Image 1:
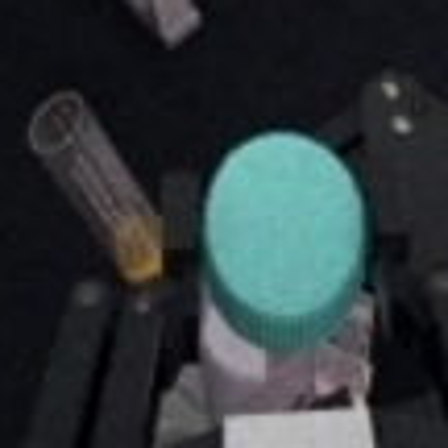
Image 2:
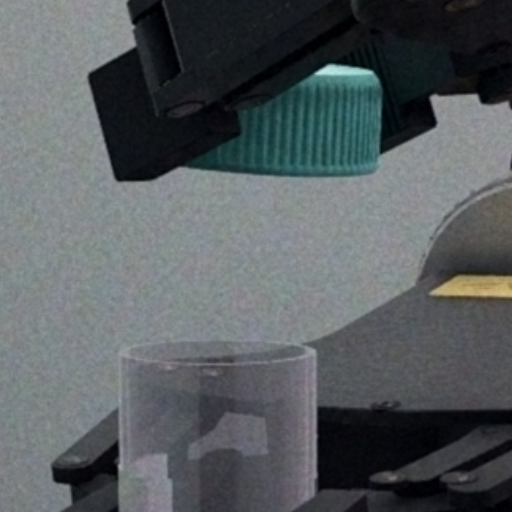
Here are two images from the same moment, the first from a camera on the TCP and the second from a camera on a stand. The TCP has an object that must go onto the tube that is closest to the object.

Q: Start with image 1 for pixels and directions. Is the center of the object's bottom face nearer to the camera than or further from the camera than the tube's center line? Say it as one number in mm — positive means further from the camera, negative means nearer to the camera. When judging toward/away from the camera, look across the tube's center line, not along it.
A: -1.8
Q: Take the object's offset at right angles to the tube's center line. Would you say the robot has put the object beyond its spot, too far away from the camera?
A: No
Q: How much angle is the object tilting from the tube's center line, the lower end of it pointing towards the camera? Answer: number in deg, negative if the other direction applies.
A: -6
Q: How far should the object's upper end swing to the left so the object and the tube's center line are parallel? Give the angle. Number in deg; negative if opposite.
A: 0
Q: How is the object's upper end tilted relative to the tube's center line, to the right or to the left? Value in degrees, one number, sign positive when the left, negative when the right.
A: 0
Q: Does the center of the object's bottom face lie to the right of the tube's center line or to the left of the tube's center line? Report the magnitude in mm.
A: right, 6.3 mm
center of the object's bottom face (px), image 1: [282, 247]
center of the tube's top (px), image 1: [254, 301]
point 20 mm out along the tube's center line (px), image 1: [253, 254]
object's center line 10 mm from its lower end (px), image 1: [283, 226]
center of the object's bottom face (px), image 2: [257, 162]
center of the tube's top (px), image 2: [217, 350]
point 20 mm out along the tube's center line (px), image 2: [216, 209]
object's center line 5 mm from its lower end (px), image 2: [259, 127]
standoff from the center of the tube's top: 26.5 mm
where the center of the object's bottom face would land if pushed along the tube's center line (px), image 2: [258, 348]
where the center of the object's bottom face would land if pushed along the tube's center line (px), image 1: [282, 311]
